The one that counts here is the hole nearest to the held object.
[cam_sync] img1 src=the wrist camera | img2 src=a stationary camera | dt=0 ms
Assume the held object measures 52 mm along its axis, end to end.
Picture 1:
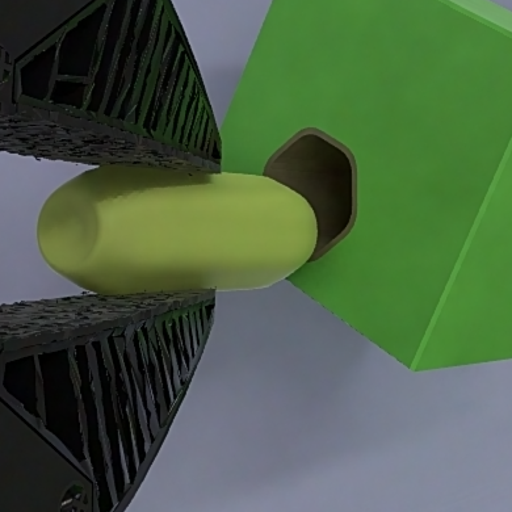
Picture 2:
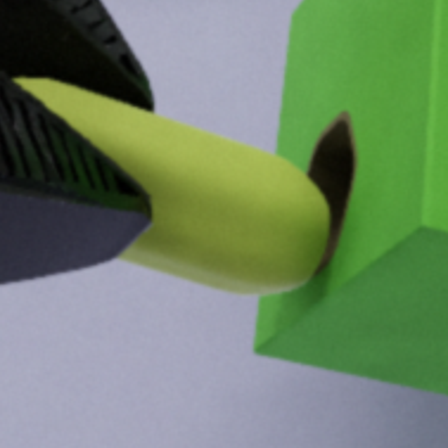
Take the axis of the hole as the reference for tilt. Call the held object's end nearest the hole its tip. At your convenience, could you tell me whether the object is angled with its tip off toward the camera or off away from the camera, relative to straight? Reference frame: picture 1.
Away

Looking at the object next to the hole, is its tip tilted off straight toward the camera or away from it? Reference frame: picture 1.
Its tip is tilted off away from the camera.

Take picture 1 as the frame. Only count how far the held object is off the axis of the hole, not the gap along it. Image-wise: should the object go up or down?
Up

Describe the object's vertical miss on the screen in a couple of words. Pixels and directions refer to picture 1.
Too far down

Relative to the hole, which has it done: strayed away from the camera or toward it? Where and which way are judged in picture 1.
away

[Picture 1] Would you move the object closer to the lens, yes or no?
Yes

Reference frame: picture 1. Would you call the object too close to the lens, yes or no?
No
